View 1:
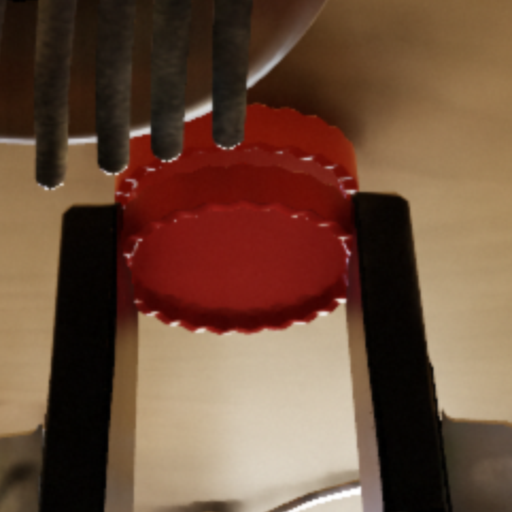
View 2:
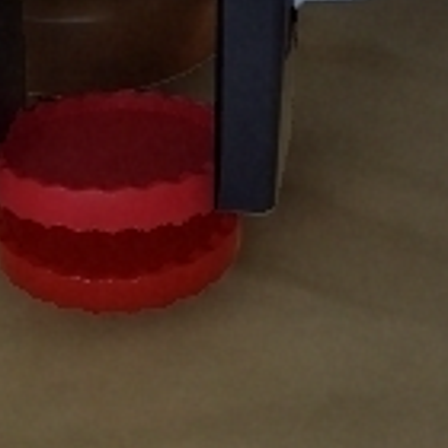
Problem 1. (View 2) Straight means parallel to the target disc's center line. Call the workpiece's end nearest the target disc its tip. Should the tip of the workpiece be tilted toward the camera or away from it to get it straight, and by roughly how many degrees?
Away from the camera, 9°
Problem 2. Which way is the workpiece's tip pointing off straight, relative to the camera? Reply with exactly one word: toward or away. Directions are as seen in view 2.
toward
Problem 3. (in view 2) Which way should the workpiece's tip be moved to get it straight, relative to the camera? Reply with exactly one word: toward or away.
away
